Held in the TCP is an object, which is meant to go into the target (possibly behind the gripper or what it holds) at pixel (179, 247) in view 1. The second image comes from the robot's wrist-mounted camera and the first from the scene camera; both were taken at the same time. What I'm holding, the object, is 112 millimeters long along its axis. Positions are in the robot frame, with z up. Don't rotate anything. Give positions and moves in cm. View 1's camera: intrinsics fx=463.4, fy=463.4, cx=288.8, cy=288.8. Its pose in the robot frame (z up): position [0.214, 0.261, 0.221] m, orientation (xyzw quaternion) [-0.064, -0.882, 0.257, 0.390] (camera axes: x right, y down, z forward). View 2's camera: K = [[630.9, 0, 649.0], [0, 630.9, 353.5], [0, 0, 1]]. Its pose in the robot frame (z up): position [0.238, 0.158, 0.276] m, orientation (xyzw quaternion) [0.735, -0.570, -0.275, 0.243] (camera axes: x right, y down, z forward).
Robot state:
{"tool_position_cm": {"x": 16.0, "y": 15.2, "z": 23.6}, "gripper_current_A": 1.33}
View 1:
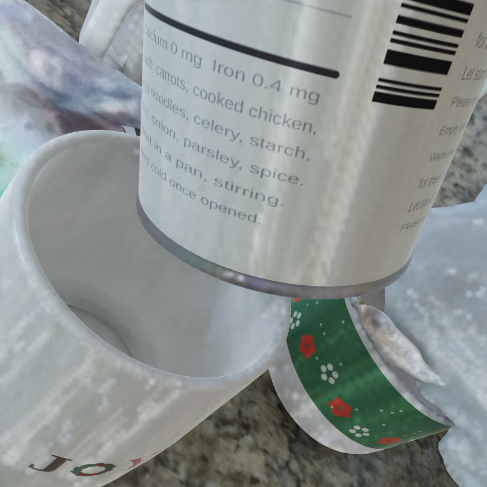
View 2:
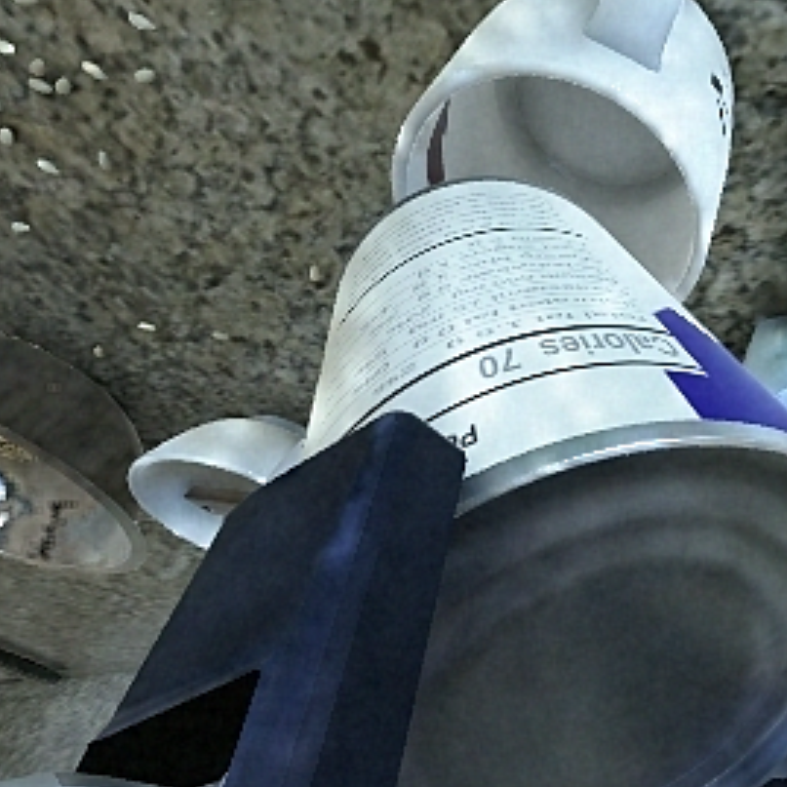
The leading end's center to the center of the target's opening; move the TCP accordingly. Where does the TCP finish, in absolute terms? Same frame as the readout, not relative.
{"x": 17.3, "y": 14.6, "z": 20.8}
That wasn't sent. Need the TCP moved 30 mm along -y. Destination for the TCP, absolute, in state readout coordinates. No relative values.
{"x": 16.0, "y": 12.2, "z": 23.6}
